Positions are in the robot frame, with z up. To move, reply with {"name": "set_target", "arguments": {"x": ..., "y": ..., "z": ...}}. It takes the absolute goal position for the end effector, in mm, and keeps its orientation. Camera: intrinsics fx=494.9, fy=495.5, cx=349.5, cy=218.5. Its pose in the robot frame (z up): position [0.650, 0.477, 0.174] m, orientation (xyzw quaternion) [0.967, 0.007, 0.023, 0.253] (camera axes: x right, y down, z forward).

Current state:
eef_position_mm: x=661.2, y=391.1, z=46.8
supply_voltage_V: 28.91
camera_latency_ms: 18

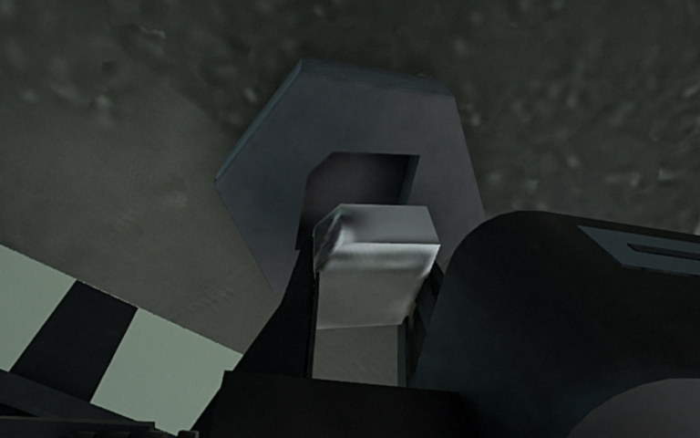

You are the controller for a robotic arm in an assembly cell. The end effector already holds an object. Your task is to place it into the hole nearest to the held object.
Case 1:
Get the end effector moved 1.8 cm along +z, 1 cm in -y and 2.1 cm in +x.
{"name": "set_target", "arguments": {"x": 682.2, "y": 381.1, "z": 64.8}}
